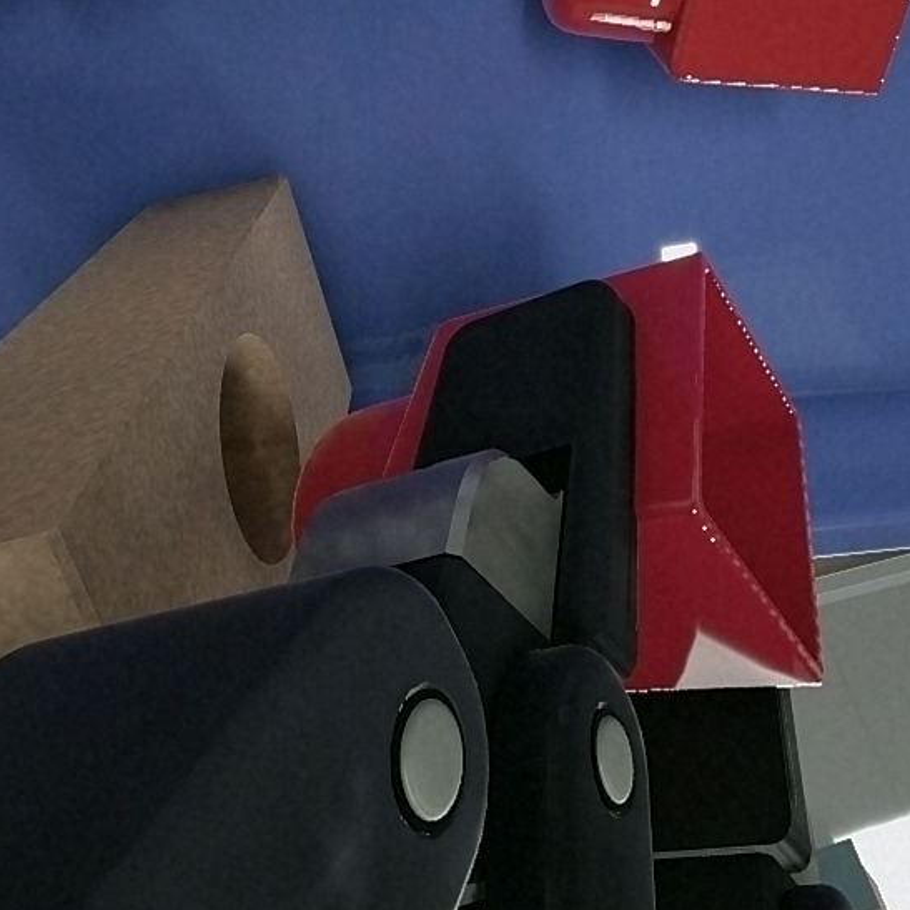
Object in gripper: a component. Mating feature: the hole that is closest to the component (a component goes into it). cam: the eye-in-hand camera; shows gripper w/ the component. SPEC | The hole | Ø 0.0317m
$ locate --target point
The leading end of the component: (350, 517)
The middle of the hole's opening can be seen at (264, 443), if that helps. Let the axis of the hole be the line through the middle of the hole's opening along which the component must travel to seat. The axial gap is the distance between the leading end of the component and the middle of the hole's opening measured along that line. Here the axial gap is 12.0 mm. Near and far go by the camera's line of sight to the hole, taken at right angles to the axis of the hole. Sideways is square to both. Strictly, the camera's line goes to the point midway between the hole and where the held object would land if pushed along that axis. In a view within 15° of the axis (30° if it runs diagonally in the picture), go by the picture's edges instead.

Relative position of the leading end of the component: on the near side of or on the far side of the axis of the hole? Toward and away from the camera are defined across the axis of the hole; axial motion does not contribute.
near side
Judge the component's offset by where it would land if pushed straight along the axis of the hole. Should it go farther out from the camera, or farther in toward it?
Farther out from the camera, 5.5 mm.
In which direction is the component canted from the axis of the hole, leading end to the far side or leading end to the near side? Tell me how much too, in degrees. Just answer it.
far side, 29°
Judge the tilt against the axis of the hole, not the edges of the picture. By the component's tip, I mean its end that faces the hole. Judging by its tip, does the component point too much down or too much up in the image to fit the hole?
up
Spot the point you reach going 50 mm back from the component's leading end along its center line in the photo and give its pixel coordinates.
(698, 461)
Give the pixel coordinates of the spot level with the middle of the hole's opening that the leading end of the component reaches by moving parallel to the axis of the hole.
(261, 540)
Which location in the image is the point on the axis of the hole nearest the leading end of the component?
(346, 423)
